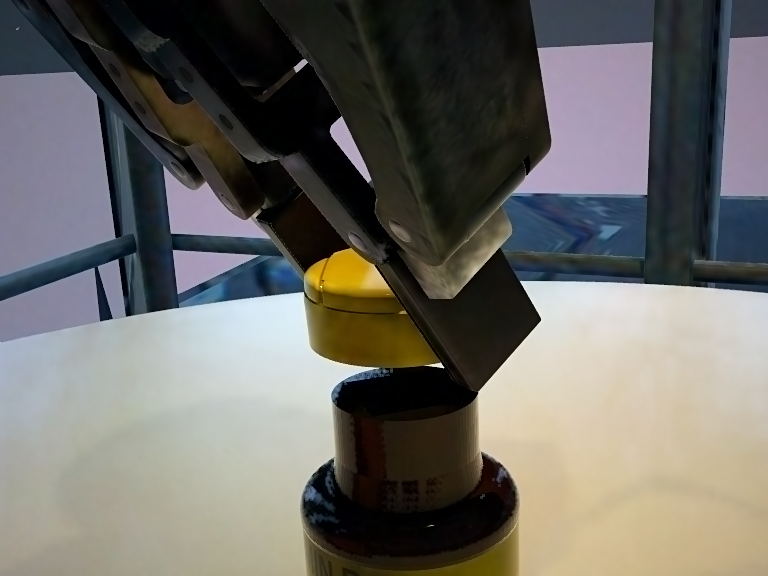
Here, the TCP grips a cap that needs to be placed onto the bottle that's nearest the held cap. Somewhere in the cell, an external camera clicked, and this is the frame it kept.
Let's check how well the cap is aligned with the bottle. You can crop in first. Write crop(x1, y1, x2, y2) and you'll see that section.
crop(250, 230, 540, 520)
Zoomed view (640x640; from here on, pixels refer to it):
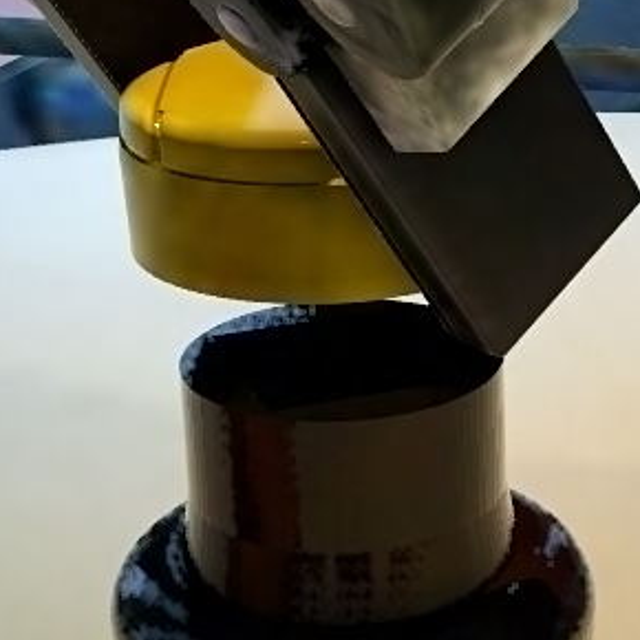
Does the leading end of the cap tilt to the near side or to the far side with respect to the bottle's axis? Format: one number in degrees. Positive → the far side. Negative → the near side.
1
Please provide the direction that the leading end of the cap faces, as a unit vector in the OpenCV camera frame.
[0.05, 0.96, 0.27]
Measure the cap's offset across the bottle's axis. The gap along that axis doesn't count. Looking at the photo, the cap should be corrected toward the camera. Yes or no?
Yes
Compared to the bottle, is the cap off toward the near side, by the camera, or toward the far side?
Toward the far side, 3.4 mm.
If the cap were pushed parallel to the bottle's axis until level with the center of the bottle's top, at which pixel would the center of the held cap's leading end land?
[334, 343]
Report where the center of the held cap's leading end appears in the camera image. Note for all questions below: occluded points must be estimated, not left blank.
[328, 232]
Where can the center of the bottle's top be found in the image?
[341, 355]
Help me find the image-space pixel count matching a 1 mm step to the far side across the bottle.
3.8
